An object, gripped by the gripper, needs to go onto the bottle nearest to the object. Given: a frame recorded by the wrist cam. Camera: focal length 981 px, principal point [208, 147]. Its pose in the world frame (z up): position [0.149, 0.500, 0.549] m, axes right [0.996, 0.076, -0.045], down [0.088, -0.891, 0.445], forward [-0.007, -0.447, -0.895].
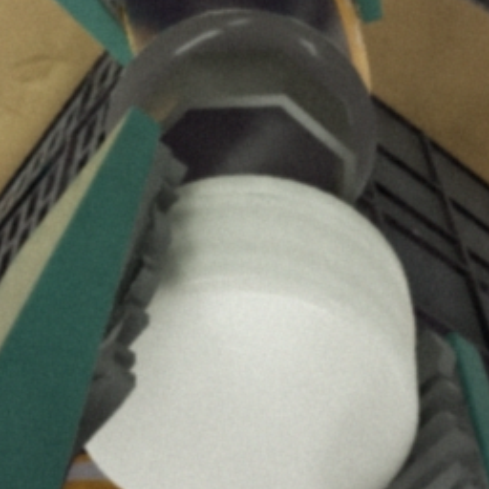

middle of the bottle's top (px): [239, 203]
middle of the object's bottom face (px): [252, 305]
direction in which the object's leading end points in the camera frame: [0.11, -0.49, 0.87]
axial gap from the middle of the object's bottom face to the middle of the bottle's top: 0.0118 m
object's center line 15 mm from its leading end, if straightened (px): [251, 388]
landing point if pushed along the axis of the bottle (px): [252, 251]
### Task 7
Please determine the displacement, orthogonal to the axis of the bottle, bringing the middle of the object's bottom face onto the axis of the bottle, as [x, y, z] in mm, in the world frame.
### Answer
[-2.3, 7.1, 0.0]
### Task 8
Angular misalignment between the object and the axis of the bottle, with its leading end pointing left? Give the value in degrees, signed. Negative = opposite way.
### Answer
-4.0
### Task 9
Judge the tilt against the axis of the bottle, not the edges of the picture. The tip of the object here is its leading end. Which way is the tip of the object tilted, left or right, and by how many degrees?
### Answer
Right, 4.0 degrees
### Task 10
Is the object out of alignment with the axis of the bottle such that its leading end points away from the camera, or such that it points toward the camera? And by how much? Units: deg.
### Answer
toward, 3.0°
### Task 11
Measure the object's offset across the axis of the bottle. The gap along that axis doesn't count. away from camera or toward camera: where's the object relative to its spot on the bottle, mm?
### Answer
away from camera, 7.2 mm
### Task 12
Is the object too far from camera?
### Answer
Yes
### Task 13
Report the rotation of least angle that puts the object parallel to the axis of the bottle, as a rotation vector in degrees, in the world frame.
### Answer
[-3, 4, 0]
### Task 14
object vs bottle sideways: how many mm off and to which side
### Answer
1.8 mm, right
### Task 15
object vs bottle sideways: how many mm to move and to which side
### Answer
1.8 mm, left
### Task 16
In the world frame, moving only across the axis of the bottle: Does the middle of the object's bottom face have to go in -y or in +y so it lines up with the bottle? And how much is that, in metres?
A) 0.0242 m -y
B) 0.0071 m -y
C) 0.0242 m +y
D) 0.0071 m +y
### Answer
D
